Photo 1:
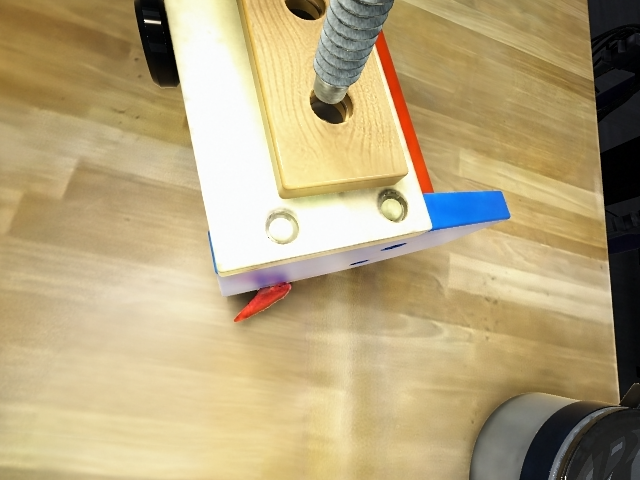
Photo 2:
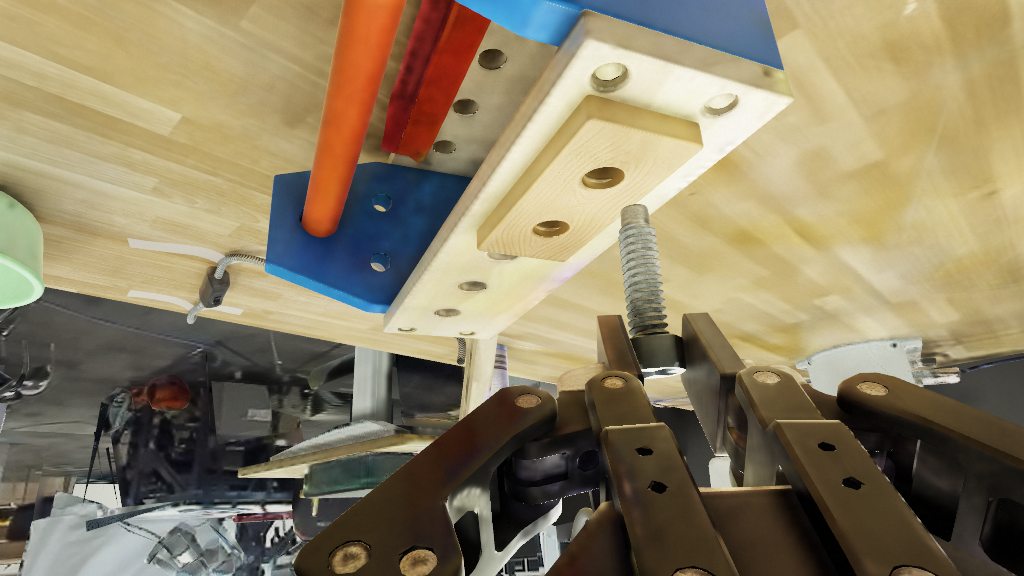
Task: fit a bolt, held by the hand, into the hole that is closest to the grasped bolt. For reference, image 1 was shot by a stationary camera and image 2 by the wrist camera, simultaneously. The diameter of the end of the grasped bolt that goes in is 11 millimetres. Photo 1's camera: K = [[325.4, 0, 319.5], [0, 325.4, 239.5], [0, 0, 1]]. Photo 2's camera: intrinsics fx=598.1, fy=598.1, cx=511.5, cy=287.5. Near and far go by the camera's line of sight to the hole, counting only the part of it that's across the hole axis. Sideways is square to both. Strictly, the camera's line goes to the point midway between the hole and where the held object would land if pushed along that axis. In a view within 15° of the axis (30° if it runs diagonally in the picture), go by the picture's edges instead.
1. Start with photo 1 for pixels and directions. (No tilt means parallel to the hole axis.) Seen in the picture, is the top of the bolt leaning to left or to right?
left
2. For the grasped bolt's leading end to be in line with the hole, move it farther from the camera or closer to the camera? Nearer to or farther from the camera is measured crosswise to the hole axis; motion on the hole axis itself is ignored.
farther
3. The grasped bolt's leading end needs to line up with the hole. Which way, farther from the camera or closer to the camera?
farther
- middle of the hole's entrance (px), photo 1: (331, 103)
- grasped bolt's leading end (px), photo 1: (328, 91)
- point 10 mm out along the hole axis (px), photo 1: (342, 80)
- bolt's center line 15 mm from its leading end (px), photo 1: (346, 41)
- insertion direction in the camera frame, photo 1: [-0.26, 0.23, 0.94]
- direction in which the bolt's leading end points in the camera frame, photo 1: [-0.23, 0.28, 0.93]
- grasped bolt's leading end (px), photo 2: (633, 208)
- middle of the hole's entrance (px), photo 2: (603, 179)
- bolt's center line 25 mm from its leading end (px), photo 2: (643, 286)
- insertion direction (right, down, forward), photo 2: [-0.06, -0.93, 0.36]
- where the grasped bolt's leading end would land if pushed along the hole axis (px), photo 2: (628, 174)
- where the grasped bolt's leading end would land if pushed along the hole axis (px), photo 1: (316, 119)
